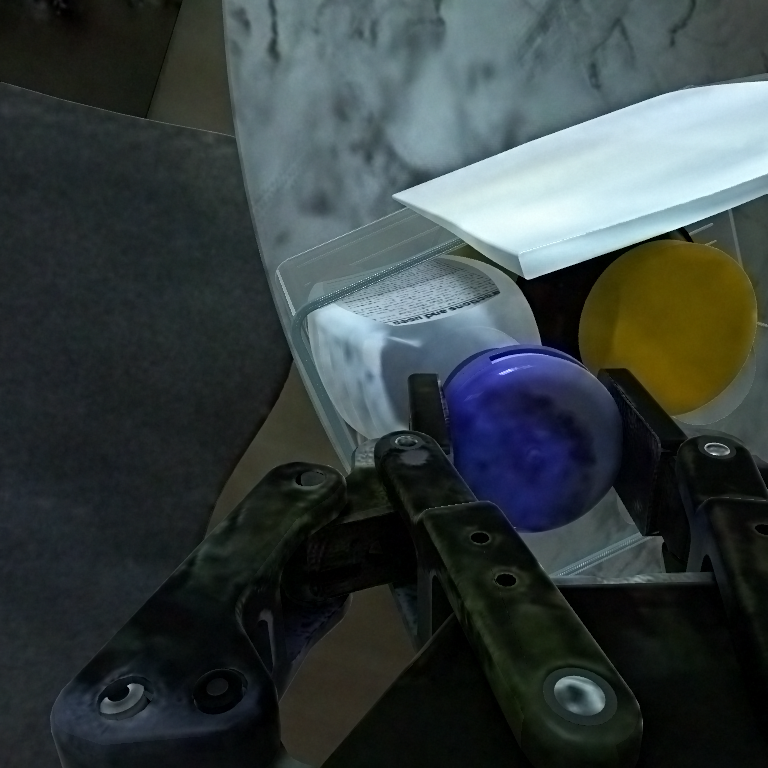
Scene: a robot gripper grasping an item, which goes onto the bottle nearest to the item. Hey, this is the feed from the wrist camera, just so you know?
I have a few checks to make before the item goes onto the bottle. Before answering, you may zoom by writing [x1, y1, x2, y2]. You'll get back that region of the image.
[360, 300, 680, 620]
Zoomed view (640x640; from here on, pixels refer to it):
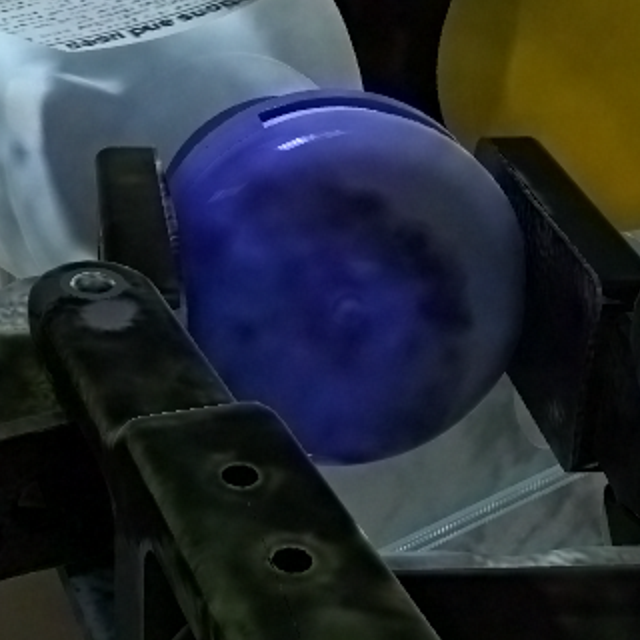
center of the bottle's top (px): (268, 213)
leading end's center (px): (321, 257)
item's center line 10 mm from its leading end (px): (338, 290)
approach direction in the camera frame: [-0.21, -0.29, 0.93]
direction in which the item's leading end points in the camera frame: [0.00, -0.29, 0.96]
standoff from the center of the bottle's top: 17 mm
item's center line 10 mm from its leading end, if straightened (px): (358, 289)
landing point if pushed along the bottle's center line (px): (269, 211)
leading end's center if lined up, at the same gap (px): (320, 259)
